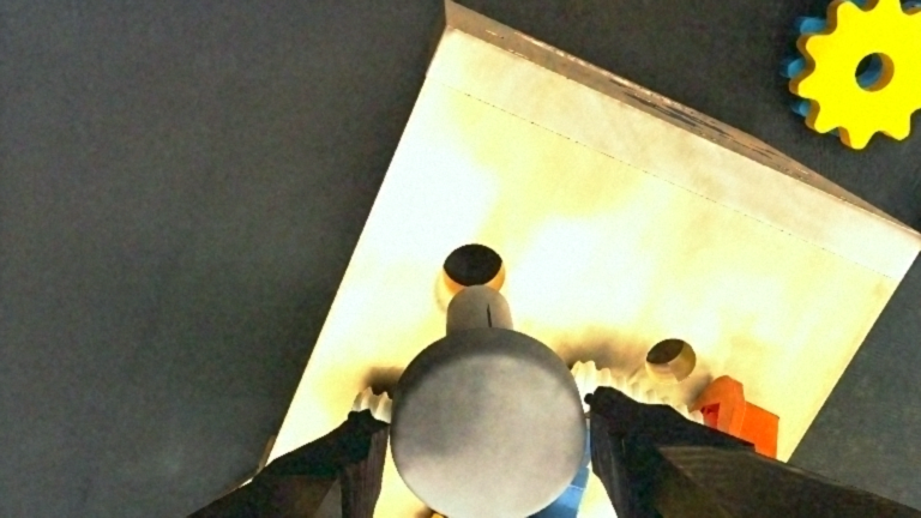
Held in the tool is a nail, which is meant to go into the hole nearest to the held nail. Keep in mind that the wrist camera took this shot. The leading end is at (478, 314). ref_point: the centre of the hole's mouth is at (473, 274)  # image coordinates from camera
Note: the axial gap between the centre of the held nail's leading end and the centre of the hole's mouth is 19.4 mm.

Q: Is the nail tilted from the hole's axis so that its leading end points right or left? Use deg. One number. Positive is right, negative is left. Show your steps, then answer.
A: Leading end at (478, 314)
50 mm back along its center line: (487, 428)
If it were straight, that would be at (489, 429)
The difference has a component of 1.7 px left
At about 5.98 px/mm, that's 1.7 / 5.98 = 0.3 mm
Its back end leans asin(0.3 / 50) = 0° that way
=> 0

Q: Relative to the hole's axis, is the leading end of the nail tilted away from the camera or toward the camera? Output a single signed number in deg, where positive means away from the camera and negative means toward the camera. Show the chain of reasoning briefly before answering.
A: If it were straight, the nail would be seen about 23° from end-on
It's seen about 22° from end-on
Its back end leans 23 - 22 = 1° toward the camera, so its leading end points away from the camera
=> 1

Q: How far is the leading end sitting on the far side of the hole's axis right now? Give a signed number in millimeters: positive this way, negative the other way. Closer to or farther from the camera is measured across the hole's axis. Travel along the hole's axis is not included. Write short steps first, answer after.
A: Leading end at (478, 314), hole at (473, 274)
Gap along the axis ≈ 19.4 mm
Pushed straight in, it lands at (475, 283)
Its miss has a component of 9.1 px away from the camera
Scale that way ≈ 3.89 px/mm
Offset = 9.1 / 3.89 = 2.3 mm
=> 2.3

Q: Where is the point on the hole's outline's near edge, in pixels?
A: (470, 243)

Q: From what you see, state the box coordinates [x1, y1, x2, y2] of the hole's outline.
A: [441, 243, 505, 303]
